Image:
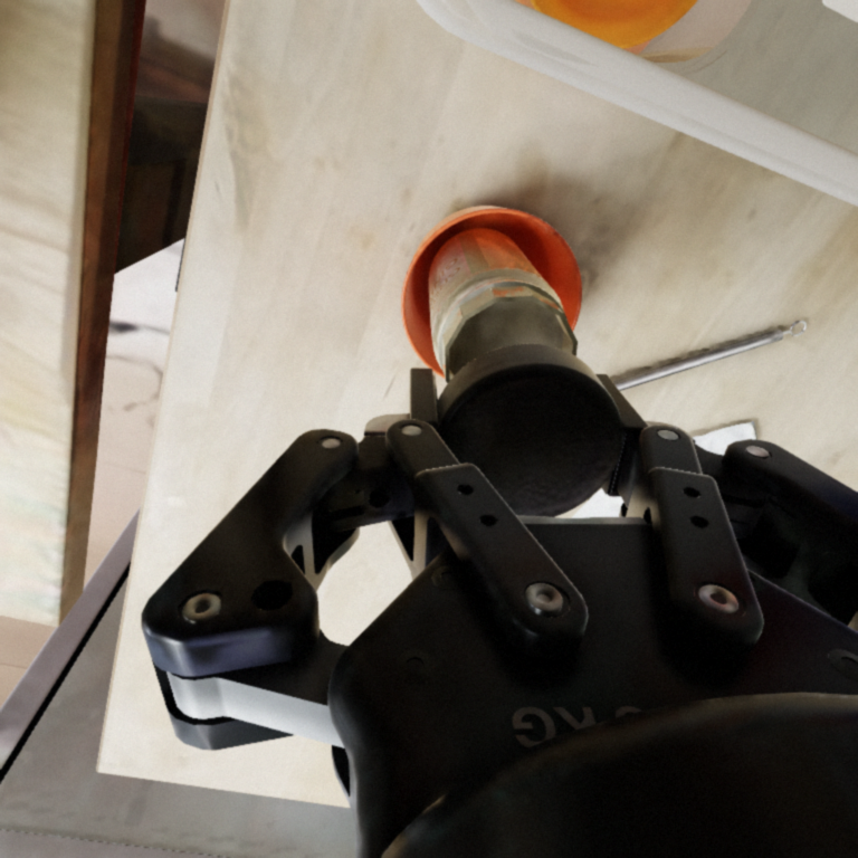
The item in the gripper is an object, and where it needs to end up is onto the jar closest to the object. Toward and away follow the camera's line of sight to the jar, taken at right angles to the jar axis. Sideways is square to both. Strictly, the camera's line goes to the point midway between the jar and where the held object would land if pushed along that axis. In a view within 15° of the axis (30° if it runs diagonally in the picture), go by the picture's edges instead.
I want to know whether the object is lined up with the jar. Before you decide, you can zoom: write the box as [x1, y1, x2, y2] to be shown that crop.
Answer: [290, 230, 610, 550]
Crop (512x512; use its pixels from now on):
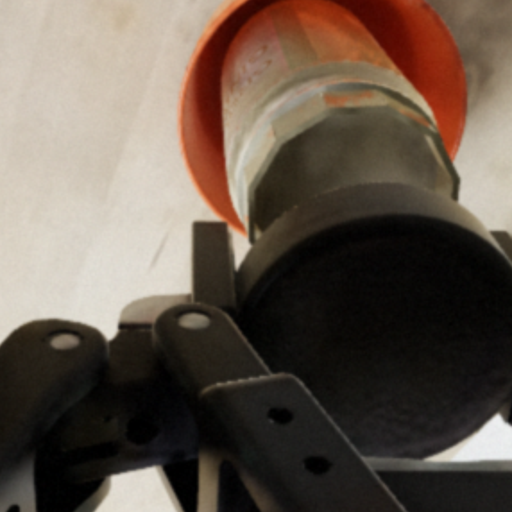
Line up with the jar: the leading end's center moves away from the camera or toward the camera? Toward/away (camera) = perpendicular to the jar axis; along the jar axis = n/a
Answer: toward
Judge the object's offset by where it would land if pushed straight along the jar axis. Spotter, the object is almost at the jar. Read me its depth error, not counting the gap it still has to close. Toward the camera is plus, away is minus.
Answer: -6.1 mm
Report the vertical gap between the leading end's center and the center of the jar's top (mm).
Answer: 26.9 mm
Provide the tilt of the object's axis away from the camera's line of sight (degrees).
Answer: 32°
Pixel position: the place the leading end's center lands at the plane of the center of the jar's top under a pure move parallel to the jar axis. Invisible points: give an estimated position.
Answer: x=340, y=245
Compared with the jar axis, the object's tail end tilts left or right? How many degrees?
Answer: left, 1°
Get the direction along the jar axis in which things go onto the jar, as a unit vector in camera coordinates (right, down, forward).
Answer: [-0.04, -0.50, 0.87]
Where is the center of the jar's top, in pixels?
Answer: x=352, y=210
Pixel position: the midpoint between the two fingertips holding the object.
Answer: x=342, y=266
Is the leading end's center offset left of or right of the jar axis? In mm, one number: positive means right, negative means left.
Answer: -4.9
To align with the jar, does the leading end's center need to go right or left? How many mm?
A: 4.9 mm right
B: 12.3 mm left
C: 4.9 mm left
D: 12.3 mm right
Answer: A
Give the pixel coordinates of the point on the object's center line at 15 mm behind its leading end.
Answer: x=382, y=356
